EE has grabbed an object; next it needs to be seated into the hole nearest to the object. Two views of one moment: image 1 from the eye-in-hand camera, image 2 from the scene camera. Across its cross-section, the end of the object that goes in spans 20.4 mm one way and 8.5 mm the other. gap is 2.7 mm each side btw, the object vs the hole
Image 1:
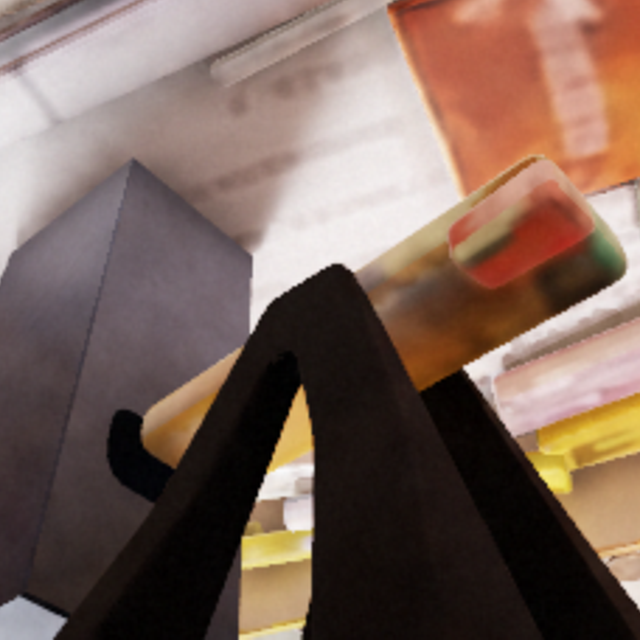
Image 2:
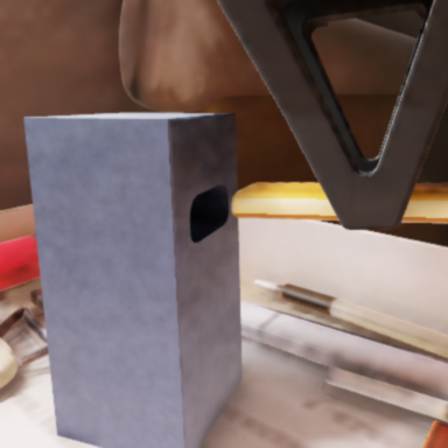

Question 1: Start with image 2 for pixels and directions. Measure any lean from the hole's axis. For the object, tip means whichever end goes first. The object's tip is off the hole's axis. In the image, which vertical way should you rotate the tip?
Up
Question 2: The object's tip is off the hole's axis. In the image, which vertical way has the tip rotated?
Down
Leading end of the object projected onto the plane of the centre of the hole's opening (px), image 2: [215, 197]
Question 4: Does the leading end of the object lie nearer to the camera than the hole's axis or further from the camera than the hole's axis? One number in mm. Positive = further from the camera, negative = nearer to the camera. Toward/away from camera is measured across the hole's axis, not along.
+2.4
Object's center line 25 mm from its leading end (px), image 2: [321, 200]
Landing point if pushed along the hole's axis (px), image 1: [147, 478]
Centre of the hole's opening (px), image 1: [164, 469]
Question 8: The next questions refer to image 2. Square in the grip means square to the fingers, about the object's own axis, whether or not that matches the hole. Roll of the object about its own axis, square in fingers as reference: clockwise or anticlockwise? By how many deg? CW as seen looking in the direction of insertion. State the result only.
2° clockwise
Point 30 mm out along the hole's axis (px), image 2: [307, 218]
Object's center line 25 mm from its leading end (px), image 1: [289, 393]
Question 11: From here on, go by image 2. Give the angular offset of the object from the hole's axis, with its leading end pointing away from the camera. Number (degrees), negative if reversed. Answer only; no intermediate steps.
-3
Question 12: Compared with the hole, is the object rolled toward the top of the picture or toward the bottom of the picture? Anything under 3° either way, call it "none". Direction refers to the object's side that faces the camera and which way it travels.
none
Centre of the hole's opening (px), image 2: [211, 211]
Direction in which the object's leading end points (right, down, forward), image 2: [-0.97, 0.01, 0.22]
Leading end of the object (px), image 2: [240, 199]
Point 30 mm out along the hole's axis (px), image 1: [295, 394]
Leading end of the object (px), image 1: [181, 459]
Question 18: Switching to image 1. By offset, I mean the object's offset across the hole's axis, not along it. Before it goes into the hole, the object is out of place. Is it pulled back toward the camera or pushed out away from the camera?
Pulled back
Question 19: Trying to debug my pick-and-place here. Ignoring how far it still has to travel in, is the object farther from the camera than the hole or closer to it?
Closer
